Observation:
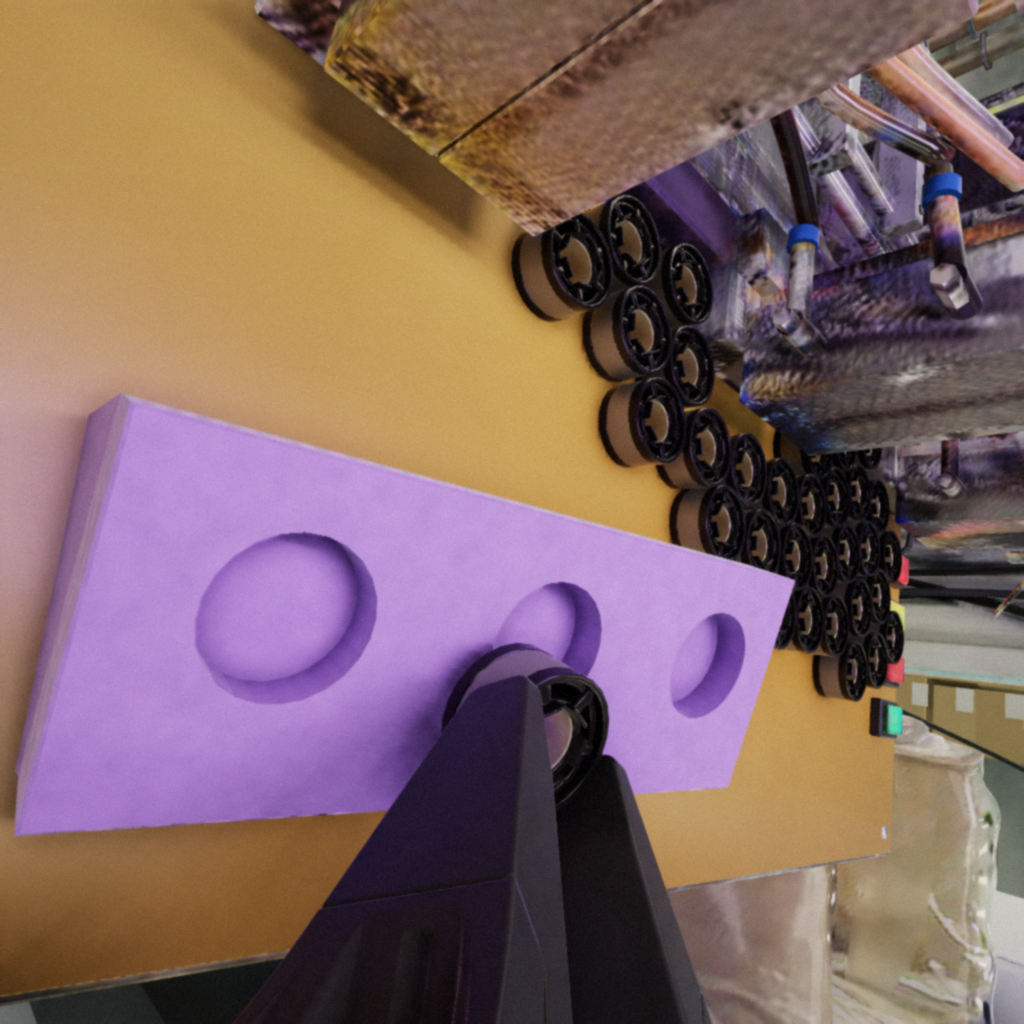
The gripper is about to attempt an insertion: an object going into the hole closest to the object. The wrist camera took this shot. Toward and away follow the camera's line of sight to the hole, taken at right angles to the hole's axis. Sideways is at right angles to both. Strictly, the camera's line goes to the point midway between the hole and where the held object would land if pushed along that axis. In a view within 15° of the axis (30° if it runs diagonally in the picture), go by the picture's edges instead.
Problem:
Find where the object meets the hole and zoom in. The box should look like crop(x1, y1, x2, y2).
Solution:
crop(240, 500, 690, 950)
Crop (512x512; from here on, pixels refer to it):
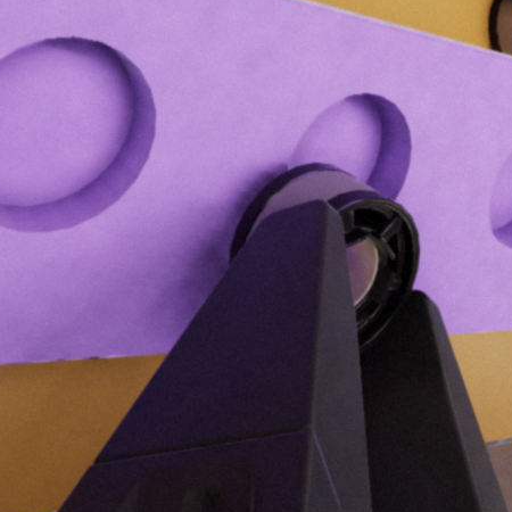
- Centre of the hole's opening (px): [351, 168]
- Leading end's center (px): [300, 240]
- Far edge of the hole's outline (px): [394, 202]
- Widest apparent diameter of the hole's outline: 159 px
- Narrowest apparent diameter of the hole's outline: 114 px
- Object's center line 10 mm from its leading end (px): [338, 269]
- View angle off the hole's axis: 44 degrees
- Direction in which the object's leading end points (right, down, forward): [-0.57, -0.21, 0.79]
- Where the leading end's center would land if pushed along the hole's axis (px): [282, 225]

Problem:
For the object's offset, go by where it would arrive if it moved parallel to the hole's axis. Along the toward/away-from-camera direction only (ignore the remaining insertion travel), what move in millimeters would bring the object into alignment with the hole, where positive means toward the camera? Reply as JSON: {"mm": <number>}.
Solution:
{"mm": -5.9}

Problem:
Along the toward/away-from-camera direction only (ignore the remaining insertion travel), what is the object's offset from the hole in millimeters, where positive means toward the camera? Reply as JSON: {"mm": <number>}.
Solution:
{"mm": 5.9}

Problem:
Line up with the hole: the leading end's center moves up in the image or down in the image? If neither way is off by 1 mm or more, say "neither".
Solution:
Up

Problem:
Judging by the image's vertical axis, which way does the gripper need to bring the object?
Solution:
Up
